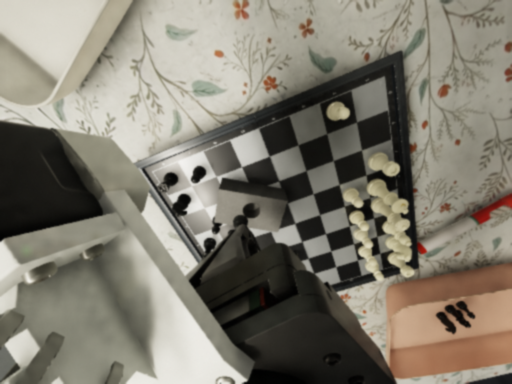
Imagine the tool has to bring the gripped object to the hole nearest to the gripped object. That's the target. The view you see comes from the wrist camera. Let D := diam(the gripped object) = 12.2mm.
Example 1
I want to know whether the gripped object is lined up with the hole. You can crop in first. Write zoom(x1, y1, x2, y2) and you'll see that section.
zoom(190, 150, 290, 250)
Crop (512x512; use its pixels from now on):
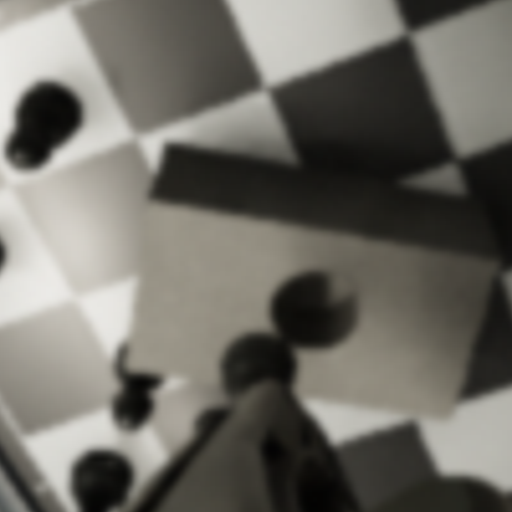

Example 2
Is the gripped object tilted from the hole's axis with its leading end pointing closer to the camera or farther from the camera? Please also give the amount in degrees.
Can't tell exactly from this view: somewhere between 16.0 degrees closer and 19.0 degrees farther. A closer look or another angle would help.

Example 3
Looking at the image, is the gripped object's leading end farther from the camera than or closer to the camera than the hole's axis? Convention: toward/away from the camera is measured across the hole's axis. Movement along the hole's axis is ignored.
Closer

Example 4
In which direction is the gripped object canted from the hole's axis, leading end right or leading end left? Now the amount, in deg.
Can't tell exactly from this view: somewhere between 24.0 degrees left and 10.0 degrees right. I'd look again from closer, or from another side.

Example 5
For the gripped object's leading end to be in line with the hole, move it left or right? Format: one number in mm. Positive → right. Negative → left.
9.2

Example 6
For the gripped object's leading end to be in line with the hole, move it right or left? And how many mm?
9.2 mm right
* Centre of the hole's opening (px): (315, 311)
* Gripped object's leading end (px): (259, 362)
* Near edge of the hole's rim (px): (316, 271)
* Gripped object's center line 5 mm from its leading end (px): (258, 380)
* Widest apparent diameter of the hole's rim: 91 px
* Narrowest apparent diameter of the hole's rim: 78 px
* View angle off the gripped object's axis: 33.3 degrees
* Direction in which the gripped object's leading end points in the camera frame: [-0.02, -0.43, 0.90]
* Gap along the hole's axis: 21.9 mm
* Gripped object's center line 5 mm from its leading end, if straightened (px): (258, 380)
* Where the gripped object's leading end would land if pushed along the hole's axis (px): (264, 294)
